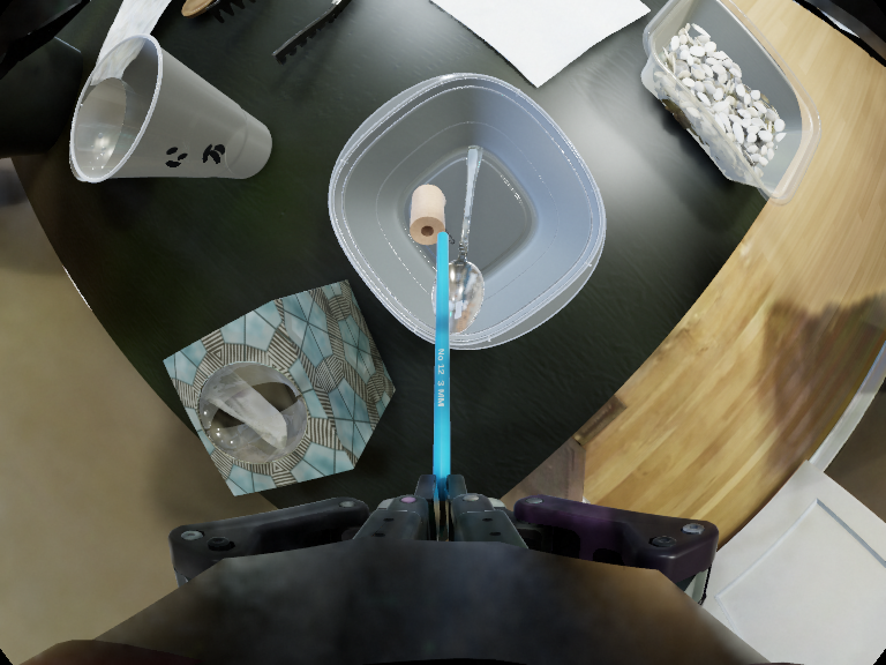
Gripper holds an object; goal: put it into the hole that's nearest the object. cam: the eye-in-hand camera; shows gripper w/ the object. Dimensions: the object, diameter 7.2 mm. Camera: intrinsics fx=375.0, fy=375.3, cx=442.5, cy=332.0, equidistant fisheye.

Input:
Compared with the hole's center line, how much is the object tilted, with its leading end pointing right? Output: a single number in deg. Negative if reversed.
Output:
2

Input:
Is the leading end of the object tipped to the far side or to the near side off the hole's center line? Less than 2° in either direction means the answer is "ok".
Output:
Near side
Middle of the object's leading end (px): (442, 235)
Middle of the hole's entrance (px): (427, 231)
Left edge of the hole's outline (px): (420, 231)
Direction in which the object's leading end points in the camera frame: [0.00, -0.82, 0.57]
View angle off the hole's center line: 34°
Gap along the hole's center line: 8.1 mm
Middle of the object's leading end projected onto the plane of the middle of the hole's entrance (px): (442, 228)
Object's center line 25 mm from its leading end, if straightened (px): (443, 259)
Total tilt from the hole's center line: 6°
